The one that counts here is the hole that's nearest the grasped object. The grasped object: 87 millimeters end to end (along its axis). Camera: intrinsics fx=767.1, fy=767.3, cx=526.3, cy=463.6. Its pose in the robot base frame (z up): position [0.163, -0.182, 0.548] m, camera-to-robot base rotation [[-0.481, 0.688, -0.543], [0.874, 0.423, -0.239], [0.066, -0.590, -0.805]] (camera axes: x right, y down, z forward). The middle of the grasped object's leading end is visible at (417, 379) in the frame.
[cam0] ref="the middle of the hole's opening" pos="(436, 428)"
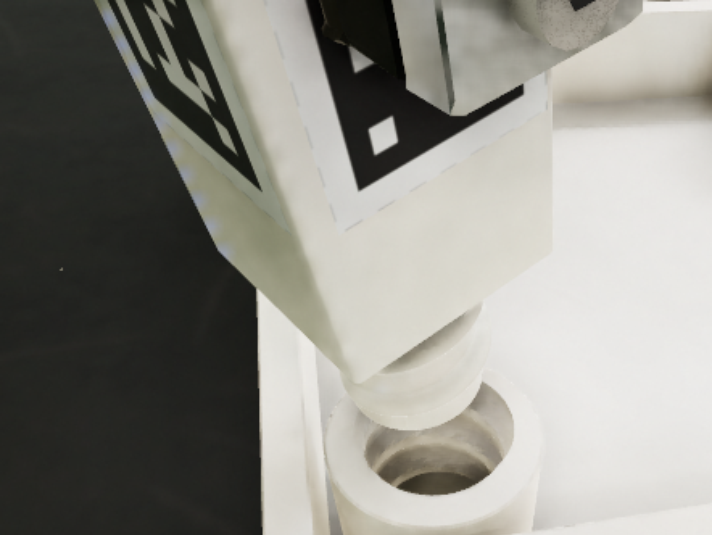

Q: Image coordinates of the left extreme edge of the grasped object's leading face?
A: (351, 387)

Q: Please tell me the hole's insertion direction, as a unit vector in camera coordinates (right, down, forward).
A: [-0.07, 0.59, 0.80]

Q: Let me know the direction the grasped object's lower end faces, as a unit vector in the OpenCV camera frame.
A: [0.04, 0.52, 0.85]

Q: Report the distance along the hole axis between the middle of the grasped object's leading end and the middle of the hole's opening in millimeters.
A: 2.7 mm

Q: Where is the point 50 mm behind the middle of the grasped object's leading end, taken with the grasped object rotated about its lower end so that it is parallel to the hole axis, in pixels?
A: (392, 38)

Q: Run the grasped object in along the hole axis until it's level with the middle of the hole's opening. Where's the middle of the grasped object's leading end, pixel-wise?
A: (418, 391)

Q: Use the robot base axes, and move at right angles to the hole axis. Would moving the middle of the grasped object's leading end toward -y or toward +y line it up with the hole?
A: +y

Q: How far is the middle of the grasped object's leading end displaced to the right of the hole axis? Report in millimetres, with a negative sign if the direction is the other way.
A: -2.3

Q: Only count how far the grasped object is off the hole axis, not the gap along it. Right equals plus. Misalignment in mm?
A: -2.3 mm

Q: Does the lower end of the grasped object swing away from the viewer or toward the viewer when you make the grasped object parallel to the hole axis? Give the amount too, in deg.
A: toward, 4°

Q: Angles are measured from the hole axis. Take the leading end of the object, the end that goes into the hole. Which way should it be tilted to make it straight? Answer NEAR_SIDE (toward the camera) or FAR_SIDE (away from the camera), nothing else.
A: NEAR_SIDE

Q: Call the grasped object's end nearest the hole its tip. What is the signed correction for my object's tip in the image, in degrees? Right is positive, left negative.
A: -6°

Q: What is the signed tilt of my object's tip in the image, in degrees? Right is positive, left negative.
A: 6°

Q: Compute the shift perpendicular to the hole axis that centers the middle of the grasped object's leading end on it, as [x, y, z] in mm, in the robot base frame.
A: [4.8, 6.3, 0.0]

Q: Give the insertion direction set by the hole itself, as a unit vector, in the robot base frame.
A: [0.00, 0.00, -1.00]

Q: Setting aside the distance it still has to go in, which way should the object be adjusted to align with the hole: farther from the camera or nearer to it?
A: Nearer
